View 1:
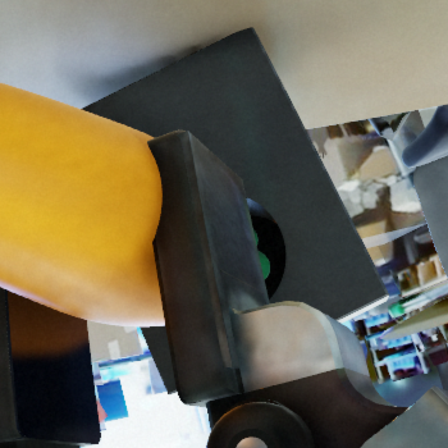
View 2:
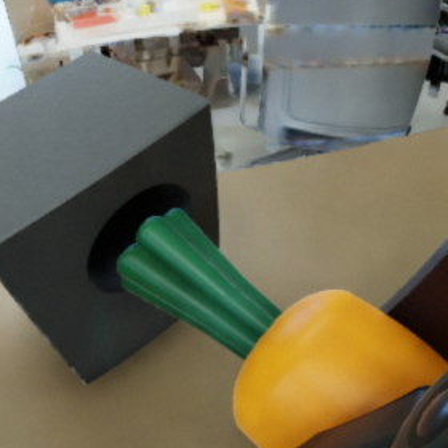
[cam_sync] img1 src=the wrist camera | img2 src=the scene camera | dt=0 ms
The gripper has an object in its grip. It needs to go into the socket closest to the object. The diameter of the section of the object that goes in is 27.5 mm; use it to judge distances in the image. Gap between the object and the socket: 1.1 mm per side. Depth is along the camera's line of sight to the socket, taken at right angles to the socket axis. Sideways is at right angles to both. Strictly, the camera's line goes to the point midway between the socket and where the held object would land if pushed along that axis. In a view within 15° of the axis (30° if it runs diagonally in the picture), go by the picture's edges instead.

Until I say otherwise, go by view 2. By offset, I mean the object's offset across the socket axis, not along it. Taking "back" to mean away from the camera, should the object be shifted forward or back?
back
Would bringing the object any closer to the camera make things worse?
Yes
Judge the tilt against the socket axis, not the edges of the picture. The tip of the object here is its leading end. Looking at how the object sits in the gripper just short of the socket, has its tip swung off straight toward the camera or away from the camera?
Its tip has swung 6° toward the camera.
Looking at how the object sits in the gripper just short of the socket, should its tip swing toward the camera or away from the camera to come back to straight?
Its tip should swing 6° away from the camera.
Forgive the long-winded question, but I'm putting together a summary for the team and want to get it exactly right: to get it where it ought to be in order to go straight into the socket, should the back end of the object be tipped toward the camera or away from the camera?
Toward
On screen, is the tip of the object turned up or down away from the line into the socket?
down
